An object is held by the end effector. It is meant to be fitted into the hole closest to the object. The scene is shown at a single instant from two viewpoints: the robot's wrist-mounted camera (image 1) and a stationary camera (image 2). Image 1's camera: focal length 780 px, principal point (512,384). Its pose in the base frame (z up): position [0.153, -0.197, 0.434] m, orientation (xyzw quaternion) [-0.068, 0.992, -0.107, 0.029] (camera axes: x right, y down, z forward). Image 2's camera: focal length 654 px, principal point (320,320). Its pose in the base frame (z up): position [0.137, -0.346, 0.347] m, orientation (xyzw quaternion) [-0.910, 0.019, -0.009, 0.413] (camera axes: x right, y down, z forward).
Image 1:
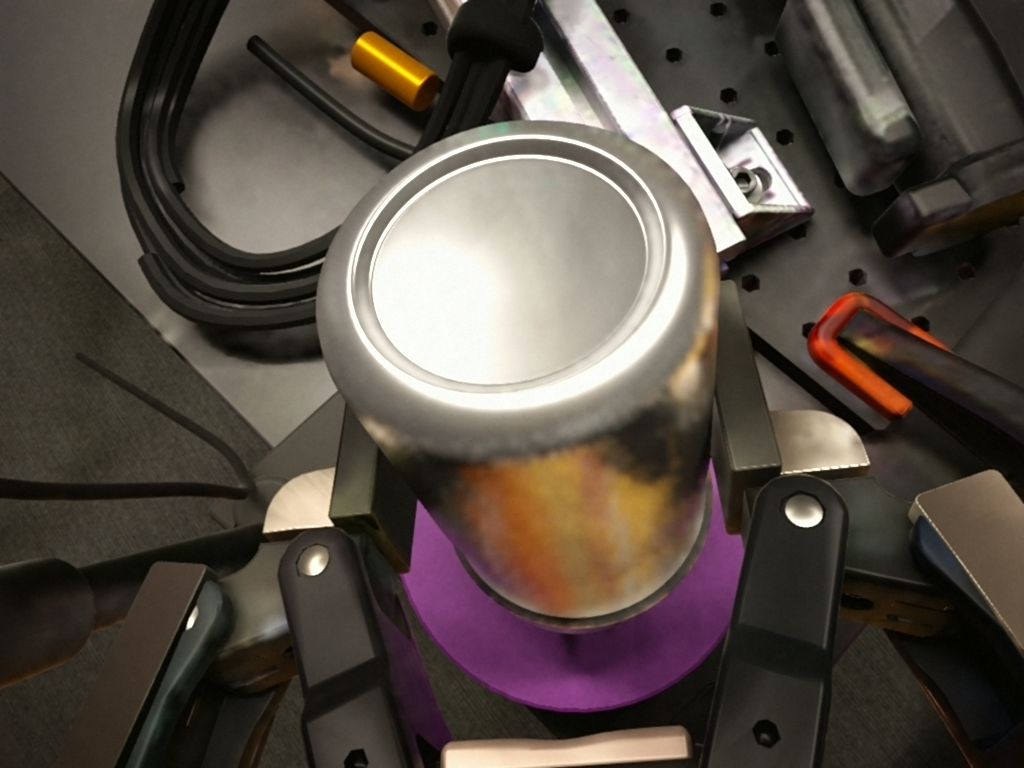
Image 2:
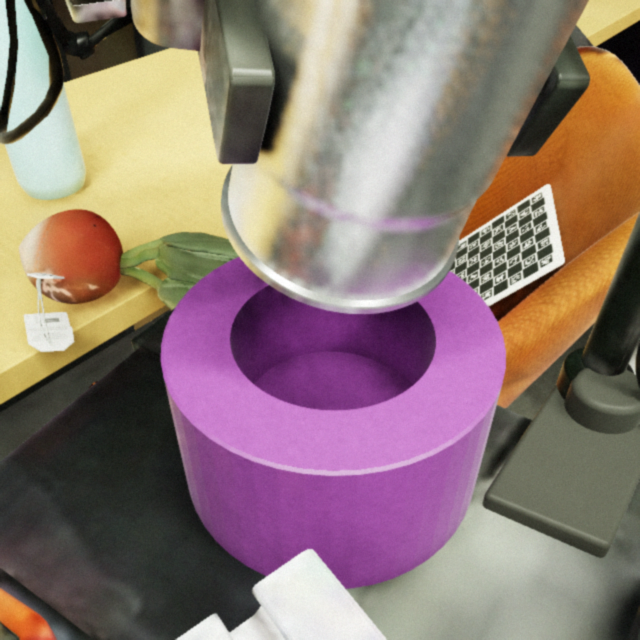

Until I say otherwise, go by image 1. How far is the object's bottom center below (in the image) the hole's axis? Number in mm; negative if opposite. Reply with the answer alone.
-4

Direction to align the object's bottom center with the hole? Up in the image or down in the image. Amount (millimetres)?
4 mm down

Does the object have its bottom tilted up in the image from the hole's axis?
no

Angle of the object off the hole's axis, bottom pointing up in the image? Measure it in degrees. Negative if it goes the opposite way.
-16

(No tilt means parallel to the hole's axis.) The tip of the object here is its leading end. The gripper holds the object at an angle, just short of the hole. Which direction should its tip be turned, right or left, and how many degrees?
Left, 8 degrees

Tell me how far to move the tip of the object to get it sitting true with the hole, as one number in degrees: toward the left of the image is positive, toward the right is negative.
8°
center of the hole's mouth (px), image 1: (573,519)
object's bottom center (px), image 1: (575,492)
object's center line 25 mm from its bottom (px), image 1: (561,445)
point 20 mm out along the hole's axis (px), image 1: (576,515)
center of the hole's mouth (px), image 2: (332,332)
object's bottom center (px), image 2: (341,214)
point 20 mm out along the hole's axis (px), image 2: (333,276)
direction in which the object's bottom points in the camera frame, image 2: [-0.19, 0.55, 0.81]
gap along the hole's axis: 42 mm
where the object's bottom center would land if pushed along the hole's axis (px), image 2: (338,341)
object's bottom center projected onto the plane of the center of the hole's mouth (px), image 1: (570,504)

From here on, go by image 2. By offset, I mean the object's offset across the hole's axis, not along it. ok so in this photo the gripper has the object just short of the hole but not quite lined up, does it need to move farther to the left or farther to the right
farther to the left

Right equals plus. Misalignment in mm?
2 mm
